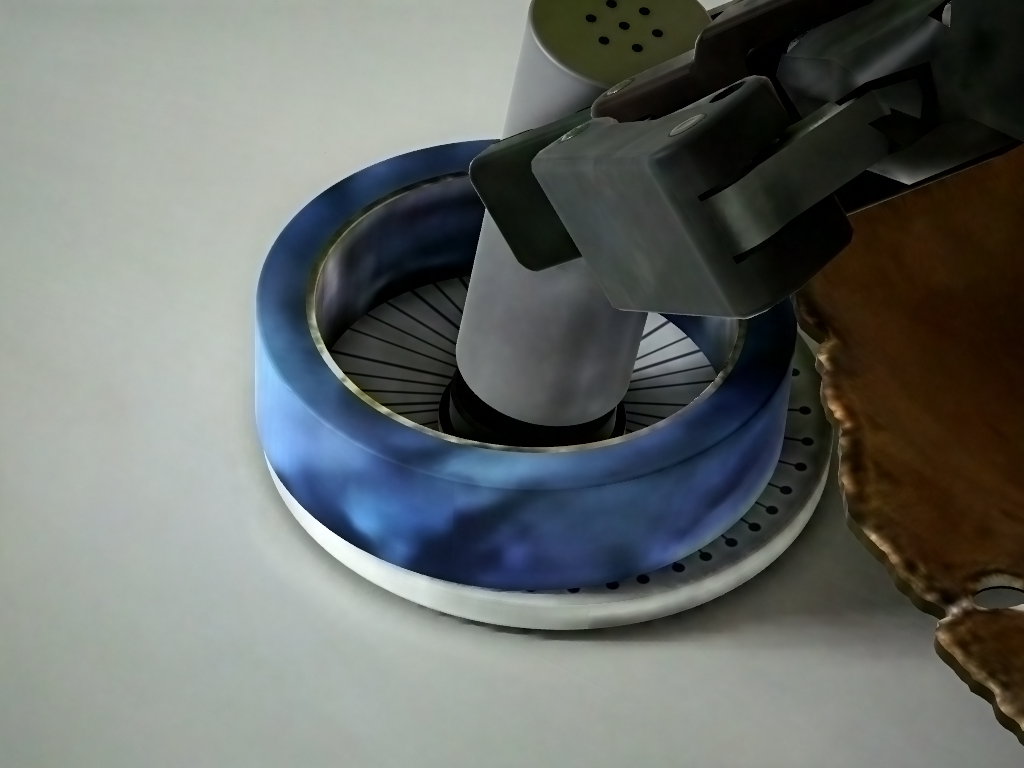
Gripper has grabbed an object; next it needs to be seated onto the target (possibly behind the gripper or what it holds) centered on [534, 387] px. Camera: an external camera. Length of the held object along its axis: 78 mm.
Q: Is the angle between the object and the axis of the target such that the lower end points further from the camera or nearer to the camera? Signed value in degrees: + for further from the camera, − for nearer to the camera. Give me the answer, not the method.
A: 3.7
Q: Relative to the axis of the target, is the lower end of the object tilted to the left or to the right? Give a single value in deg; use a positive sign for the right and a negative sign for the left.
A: -6.7
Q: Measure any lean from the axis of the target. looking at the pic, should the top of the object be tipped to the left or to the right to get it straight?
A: left
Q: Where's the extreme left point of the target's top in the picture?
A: (450, 381)
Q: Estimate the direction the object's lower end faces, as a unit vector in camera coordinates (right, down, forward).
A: [-0.16, 0.69, 0.71]
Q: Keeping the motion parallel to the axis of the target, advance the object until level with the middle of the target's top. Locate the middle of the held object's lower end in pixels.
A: (542, 374)
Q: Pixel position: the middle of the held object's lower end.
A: (543, 361)
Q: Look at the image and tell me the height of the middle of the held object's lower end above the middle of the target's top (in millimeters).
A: 3.2 mm
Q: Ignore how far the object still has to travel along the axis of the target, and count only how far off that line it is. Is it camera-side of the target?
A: No.
